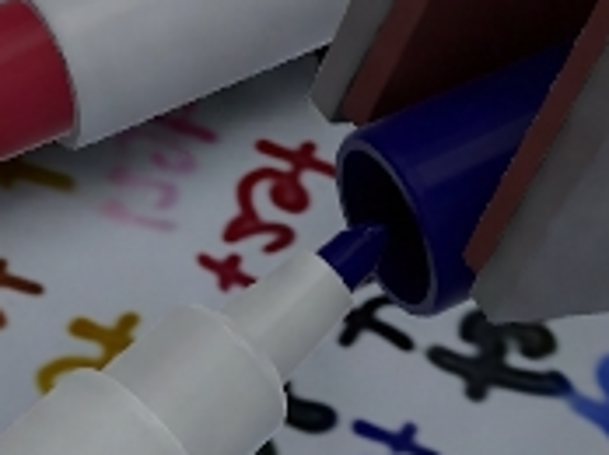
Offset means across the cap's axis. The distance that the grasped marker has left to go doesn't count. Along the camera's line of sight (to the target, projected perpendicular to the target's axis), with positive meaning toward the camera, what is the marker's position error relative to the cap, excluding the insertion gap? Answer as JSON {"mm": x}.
{"mm": 1}
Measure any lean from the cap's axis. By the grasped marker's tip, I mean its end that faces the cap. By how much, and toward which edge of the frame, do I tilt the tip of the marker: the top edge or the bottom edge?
17° toward the bottom edge
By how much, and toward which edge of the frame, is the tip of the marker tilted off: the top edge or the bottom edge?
17° toward the top edge
